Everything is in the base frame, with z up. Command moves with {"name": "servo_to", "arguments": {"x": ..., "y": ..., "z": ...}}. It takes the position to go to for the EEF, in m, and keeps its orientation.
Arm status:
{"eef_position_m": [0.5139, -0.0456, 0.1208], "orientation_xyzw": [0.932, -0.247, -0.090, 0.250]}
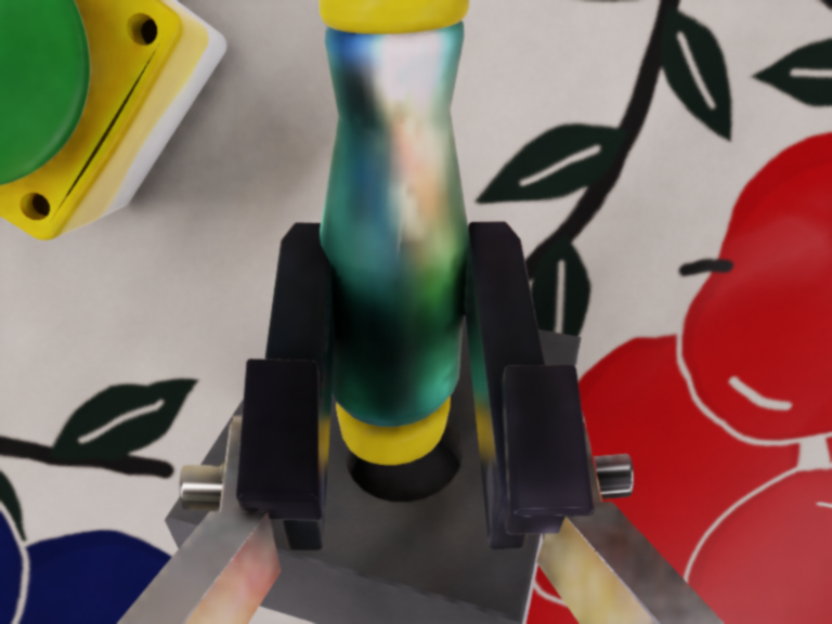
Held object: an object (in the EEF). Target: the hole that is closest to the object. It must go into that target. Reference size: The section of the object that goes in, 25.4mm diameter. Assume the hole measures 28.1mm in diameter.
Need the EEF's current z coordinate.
0.1208 m
